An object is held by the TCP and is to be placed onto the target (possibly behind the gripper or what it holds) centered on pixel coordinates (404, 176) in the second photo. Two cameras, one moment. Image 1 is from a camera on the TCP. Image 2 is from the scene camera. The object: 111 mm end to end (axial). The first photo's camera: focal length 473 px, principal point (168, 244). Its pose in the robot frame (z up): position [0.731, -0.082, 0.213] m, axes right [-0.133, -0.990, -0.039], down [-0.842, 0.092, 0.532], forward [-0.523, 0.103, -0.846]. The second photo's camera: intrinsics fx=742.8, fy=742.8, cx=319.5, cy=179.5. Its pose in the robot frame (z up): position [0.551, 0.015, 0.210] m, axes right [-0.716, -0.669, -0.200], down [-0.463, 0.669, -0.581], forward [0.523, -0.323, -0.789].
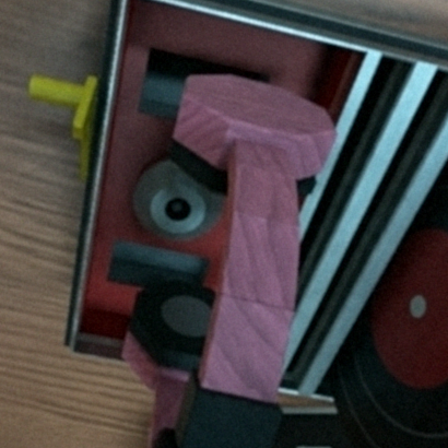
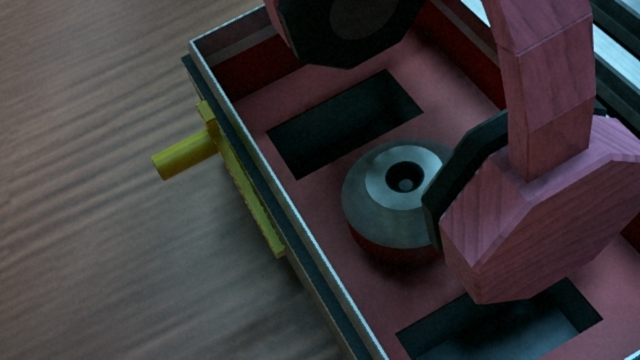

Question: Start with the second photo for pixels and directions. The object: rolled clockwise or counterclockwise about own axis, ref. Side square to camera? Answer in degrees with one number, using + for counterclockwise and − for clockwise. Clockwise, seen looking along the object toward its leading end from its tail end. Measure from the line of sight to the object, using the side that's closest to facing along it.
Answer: 25
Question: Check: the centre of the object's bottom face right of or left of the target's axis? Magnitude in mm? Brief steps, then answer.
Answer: Leading end at (435, 129), target at (404, 176)
Gap along the axis ≈ 7.7 mm
Pushed straight on, it lands at (437, 146)
Its miss has a component of 37.5 px right
Scale that way ≈ 3.62 px/mm
Offset = 37.5 / 3.62 = 10.4 mm
Answer: right, 10.4 mm
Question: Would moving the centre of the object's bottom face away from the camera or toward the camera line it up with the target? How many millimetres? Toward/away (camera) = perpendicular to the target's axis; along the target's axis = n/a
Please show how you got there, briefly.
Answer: The second photo: leading end at (435, 129), target at (404, 176)
The first photo: leading end at (211, 218), target at (177, 209)
Let g be the gap along the axis, d the offset away from the second photo's camera, and s the offset to the right in the second photo
s ≈ 10.4 mm
In the second photo it looks 11.2 mm out along the axis: 0.59 g + 0.8 d - 0.03 s = 11.2
In the first photo it looks 2.7 mm out along the axis: 0.47 g - 0.72 d + 0.51 s = 2.7
Solving: g = 7.7 mm, d = 8.7 mm
Answer: toward, 8.7 mm
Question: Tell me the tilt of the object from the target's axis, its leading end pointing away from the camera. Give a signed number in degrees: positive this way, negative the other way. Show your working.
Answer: Leading end at (435, 129)
30 mm back along its center line: (424, 56)
If it were straight, that would be at (426, 50)
The difference has a component of 5.2 px toward the camera
At about 2.94 px/mm, that's 5.2 / 2.94 = 1.8 mm
Its tail end leans asin(1.8 / 30) = 3° that way, so its leading end points away from the camera
Answer: 3
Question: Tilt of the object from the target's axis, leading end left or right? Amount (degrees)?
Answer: right, 1°
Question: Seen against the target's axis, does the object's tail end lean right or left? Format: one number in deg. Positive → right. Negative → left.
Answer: -1
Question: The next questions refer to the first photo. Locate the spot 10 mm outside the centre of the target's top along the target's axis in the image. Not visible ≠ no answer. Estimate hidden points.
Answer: (177, 221)
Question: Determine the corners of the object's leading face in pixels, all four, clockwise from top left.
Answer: (224, 72), (287, 88), (203, 322), (157, 311)
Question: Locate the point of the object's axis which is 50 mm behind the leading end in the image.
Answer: (209, 302)
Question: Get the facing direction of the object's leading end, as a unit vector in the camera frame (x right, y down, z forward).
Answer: [0.09, -0.56, 0.82]
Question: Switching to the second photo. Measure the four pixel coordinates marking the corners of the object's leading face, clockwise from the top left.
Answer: (313, 33), (372, 1), (599, 257), (523, 304)
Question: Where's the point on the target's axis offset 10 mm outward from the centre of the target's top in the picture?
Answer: (400, 154)
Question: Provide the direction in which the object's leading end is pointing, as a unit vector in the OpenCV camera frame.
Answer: [0.22, 0.53, 0.82]
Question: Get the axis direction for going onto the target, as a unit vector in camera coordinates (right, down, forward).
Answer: [0.20, 0.58, 0.79]
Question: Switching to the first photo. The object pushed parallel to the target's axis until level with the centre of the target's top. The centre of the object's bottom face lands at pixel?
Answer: (211, 209)
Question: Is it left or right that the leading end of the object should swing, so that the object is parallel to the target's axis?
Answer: left
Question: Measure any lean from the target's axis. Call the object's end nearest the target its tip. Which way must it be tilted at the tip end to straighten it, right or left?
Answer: left
